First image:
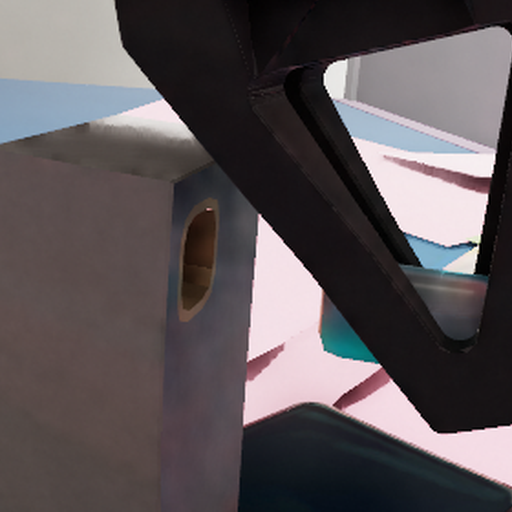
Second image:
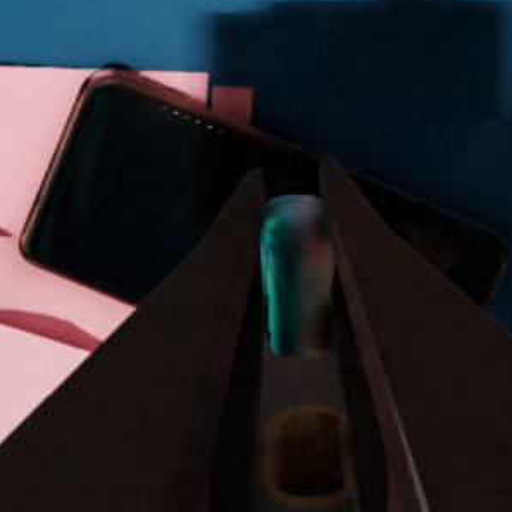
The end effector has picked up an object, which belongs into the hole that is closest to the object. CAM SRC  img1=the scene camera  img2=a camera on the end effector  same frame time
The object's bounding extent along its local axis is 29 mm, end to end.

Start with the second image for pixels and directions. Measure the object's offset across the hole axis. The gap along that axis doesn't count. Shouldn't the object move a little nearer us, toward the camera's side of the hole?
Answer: Yes

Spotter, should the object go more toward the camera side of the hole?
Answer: Yes

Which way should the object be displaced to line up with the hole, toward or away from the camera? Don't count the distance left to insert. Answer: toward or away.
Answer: toward

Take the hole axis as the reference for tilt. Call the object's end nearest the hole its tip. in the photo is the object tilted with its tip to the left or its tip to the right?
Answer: left

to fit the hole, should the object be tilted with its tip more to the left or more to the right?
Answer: right

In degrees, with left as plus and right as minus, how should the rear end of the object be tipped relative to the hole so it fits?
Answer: +3°
